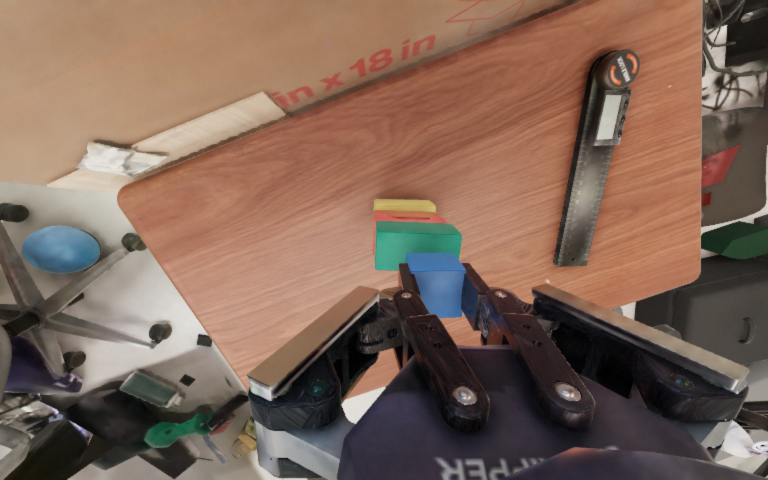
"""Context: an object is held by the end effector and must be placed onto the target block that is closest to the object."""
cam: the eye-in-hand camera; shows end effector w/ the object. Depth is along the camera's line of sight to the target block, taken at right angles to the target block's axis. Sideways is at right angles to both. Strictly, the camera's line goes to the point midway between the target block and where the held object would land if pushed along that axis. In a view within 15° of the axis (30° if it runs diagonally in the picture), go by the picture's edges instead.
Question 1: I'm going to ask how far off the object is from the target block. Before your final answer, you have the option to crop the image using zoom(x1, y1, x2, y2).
zoom(330, 190, 480, 340)
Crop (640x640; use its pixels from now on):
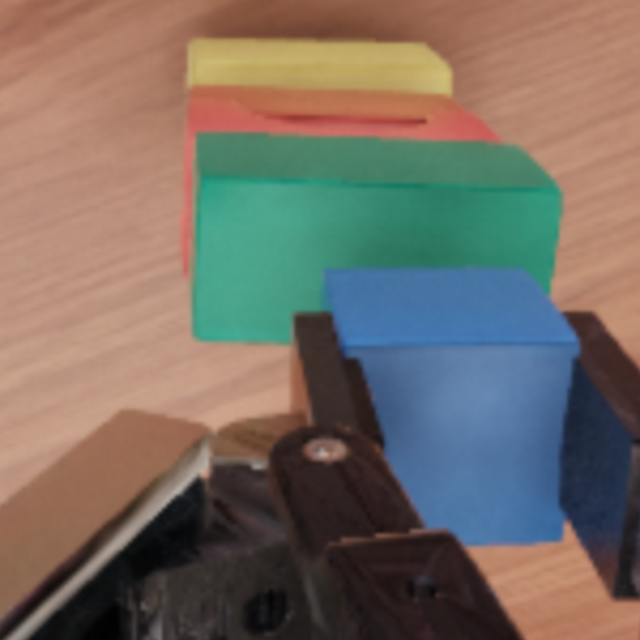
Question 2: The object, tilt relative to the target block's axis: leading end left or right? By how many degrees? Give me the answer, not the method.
Right, 1 degree
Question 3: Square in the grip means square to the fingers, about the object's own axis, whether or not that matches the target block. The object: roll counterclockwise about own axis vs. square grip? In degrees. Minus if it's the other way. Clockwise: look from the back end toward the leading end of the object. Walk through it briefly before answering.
Across its leading end, its midline runs from (319, 358) to (519, 356)
Square in the fingers, that would run from (319, 357) to (519, 356)
So it's rolled about 0°
Answer: 0
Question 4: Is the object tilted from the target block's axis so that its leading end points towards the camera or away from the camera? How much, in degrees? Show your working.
If it were straight, the object would be seen about 28° from end-on
It's seen about 26° from end-on
Its back end leans 28 - 26 = 2° towards the camera, so its leading end points away from the camera
Answer: Away, 2 degrees
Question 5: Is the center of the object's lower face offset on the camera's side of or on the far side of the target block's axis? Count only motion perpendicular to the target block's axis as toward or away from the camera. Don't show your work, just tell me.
Far side
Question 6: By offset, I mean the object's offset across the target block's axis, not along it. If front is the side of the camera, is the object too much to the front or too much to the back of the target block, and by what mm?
Too much to the back, 8.0 mm.
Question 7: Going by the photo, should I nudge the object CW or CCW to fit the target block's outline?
Nudge it 3° CW.
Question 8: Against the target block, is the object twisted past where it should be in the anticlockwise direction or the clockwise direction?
anticlockwise
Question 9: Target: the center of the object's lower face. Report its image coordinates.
(419, 357)
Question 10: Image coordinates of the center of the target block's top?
(376, 266)
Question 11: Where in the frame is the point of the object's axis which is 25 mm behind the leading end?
(453, 435)
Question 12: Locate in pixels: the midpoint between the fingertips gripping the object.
(434, 375)
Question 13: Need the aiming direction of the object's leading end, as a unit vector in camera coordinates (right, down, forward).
[-0.03, -0.29, 0.96]
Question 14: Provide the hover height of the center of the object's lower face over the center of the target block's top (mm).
19.0 mm
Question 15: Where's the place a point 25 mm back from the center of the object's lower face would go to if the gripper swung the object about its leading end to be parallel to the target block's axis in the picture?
(459, 439)
